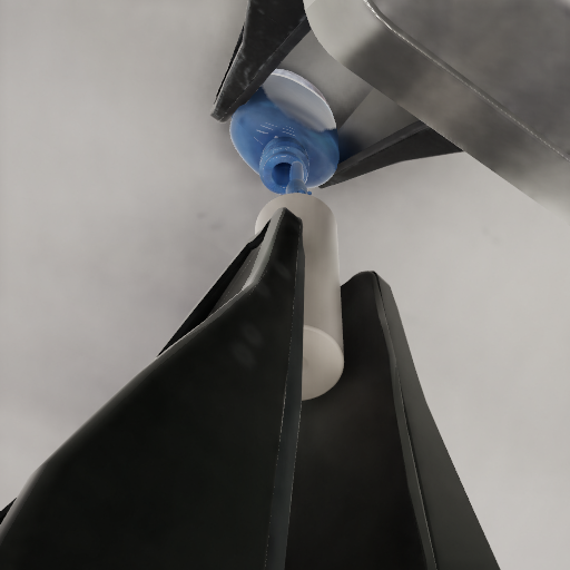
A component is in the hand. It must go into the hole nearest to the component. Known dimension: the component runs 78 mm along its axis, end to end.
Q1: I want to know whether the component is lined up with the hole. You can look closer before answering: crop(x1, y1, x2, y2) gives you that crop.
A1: crop(250, 90, 370, 210)
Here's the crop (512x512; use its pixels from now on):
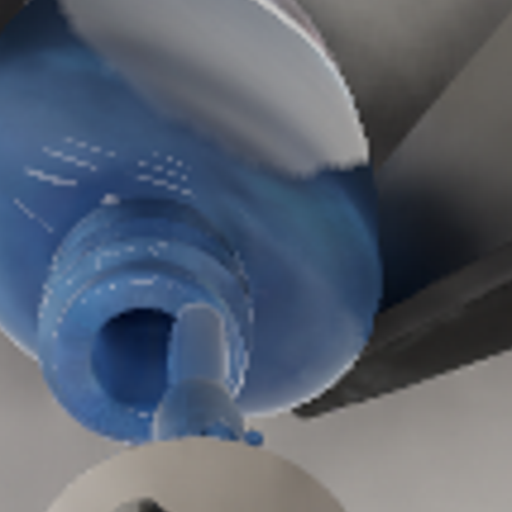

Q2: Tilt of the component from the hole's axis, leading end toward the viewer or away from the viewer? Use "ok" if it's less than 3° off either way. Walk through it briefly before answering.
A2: Leading end at (199, 314)
20 mm back along its center line: (197, 464)
If it were straight, that would be at (197, 465)
The difference has a component of 0.8 px toward the viewer
At about 17.48 px/mm, that's 0.8 / 17.48 = 0.0 mm
Its back end leans asin(0.0 / 20) = 0° that way
Answer: ok

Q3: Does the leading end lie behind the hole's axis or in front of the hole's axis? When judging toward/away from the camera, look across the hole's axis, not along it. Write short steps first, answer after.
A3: Leading end at (199, 314), hole at (144, 359)
Gap along the axis ≈ 1.7 mm
Pushed straight in, it lands at (199, 302)
Its miss has a component of 58.0 px toward the viewer
Scale that way ≈ 15.94 px/mm
Offset = 58.0 / 15.94 = 3.6 mm
Answer: in front
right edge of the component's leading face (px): (223, 315)
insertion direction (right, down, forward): [0.02, -0.54, 0.84]
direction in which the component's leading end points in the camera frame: [0.02, -0.54, 0.84]
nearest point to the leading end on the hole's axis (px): (144, 371)
